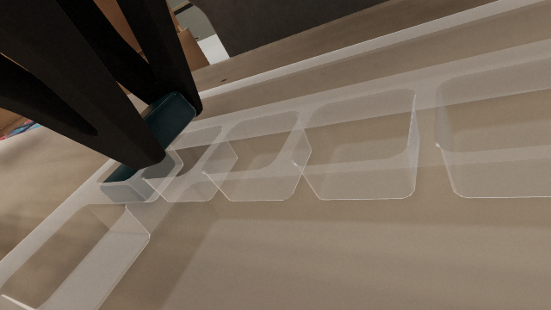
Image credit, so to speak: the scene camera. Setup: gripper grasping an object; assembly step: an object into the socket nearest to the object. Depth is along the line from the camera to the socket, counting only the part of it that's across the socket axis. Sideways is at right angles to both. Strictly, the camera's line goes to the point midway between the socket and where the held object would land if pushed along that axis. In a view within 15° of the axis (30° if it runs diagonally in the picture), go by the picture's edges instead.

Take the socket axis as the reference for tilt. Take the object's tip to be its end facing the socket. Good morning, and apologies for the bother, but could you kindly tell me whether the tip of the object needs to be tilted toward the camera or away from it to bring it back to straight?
Away

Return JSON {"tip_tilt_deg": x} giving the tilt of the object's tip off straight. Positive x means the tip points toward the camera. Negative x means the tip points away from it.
{"tip_tilt_deg": 7}

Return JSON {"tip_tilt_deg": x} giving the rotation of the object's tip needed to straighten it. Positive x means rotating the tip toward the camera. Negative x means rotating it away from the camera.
{"tip_tilt_deg": -7}

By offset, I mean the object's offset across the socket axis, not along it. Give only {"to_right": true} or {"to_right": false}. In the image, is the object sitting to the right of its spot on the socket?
{"to_right": false}

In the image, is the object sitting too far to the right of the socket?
No

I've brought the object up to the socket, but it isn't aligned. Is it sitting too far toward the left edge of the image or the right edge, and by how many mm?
The left edge, 1 mm

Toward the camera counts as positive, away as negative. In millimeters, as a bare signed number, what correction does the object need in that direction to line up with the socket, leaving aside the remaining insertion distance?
2

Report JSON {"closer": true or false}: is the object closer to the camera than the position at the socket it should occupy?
{"closer": false}

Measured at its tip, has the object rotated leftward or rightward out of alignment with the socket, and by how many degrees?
Rightward, 8°
